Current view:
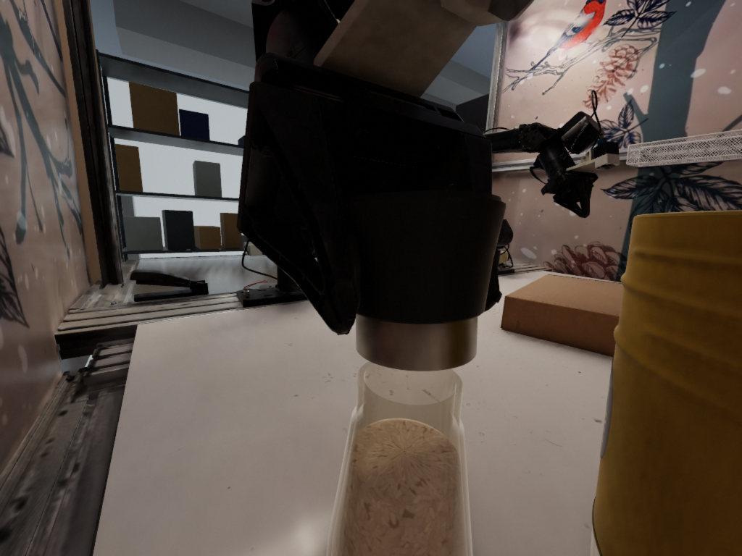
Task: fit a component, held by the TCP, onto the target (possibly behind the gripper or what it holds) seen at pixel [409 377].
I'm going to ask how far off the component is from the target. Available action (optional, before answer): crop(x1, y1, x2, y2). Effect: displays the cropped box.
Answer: crop(230, 180, 570, 520)
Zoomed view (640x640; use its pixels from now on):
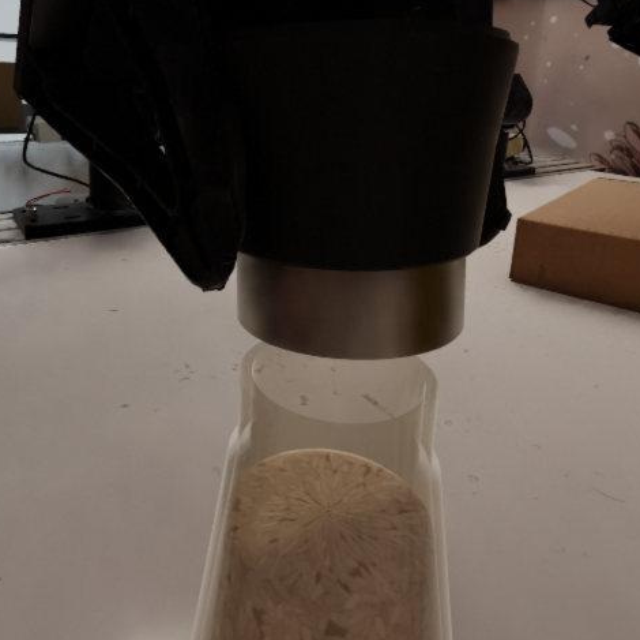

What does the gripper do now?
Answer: Tilt the component's tail end 3 degrees right and 4 degrees toward the camera, pivoting on its lower end. Move the component 1.3 mm left and 6.7 mm toward the camera. Then push it straight on.
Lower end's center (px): (347, 313)
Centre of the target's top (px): (337, 371)
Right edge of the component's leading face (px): (462, 318)
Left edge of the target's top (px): (240, 360)
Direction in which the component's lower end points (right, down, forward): [0.01, 0.99, 0.12]
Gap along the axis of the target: 9.9 mm
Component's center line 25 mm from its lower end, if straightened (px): (354, 198)
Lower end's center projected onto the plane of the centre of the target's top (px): (344, 356)
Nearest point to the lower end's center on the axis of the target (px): (340, 326)
